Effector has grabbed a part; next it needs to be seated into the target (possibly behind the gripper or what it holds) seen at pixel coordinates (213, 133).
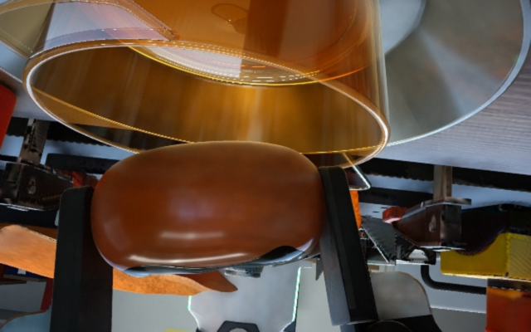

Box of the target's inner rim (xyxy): [30, 48, 381, 173]
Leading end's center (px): (214, 159)
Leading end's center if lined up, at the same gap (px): (211, 150)
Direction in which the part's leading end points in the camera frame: [-0.06, -0.98, 0.21]
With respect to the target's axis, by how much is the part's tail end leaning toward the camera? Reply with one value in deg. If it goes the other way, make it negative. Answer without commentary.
0
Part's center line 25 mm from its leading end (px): (218, 253)
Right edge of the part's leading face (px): (299, 157)
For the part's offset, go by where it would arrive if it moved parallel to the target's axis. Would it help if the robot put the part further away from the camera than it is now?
No
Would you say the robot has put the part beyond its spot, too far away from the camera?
Yes
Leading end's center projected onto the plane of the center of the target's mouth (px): (216, 143)
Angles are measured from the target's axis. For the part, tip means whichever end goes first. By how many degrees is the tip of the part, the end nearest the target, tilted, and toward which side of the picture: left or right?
10° to the left
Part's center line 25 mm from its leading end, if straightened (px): (200, 252)
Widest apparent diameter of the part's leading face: 176 px
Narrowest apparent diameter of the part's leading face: 41 px
